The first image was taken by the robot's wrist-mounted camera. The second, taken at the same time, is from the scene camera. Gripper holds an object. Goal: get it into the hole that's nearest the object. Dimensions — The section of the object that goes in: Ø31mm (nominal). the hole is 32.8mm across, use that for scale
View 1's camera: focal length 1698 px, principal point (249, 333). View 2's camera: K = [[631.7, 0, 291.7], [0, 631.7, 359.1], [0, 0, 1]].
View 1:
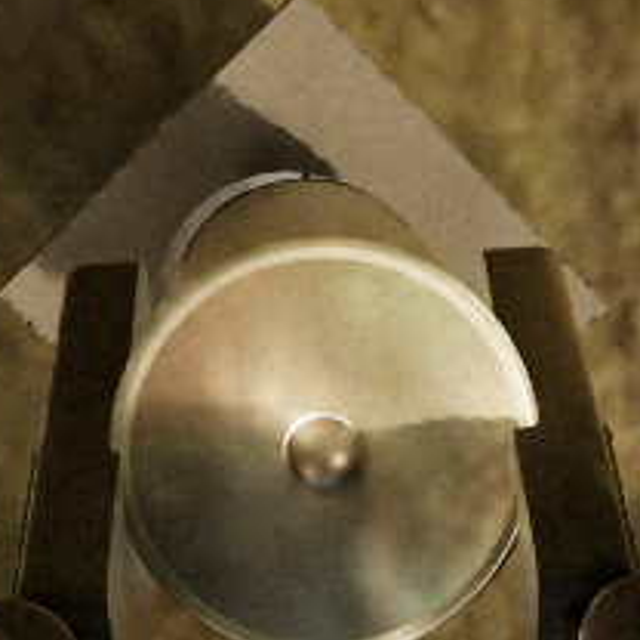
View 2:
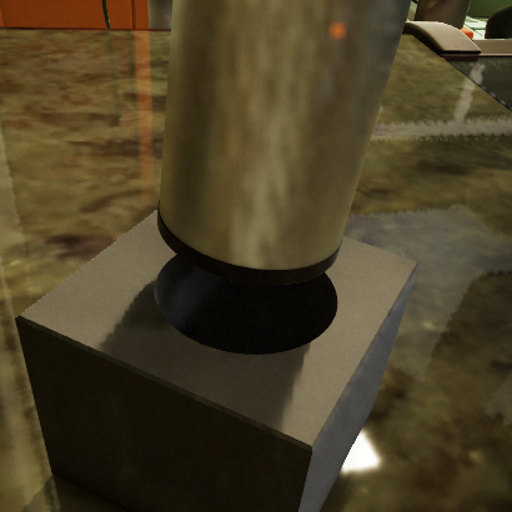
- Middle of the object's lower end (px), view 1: (305, 311)
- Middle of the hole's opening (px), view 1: (287, 305)
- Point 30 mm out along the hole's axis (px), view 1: (287, 316)
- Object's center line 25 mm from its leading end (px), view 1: (308, 340)
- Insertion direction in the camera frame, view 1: [0.02, -0.06, 1.00]
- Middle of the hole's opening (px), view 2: (247, 290)
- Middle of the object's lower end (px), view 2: (250, 230)
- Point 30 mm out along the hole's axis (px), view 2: (263, 130)
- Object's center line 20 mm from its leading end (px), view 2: (270, 115)
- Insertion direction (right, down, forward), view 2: [-0.12, 0.71, 0.69]
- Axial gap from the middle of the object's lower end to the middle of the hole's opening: 11 mm
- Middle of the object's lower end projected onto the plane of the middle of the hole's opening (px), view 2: (245, 283)
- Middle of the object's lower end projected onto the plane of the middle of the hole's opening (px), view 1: (304, 307)
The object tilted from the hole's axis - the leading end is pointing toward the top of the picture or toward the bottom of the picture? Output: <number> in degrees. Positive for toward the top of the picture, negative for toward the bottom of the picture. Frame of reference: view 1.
5
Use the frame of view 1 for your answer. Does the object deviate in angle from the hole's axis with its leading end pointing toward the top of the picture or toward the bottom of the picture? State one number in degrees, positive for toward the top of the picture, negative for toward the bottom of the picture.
5
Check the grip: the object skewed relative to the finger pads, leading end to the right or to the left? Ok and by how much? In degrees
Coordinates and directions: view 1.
Left, 1°
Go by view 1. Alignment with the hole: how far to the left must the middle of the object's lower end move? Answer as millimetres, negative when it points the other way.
2
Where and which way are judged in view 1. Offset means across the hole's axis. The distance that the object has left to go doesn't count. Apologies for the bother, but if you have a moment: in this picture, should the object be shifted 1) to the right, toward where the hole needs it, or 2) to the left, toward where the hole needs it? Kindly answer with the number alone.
2
